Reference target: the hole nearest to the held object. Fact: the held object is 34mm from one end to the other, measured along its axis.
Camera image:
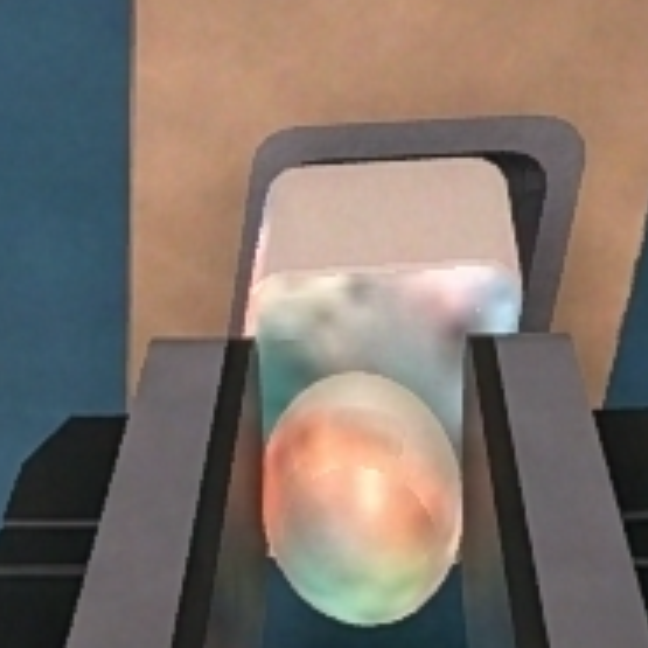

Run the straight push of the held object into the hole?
No. Tilt the held object's rear end 4 degrees away from the camera, pivoting on its leading end. Move the held object 2 mm right and 3 mm away from the camera. Then slide it straight in.
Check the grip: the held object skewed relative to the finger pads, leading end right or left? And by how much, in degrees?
right, 1 degree
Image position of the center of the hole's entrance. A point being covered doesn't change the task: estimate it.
(390, 295)
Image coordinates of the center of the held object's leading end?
(366, 292)
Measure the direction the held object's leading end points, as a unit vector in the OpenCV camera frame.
[0.01, -0.48, 0.88]
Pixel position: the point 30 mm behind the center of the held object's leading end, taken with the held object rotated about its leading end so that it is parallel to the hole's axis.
(360, 539)
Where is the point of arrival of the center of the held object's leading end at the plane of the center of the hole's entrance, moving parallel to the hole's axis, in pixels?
(367, 269)
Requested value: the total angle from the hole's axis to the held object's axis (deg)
4 degrees
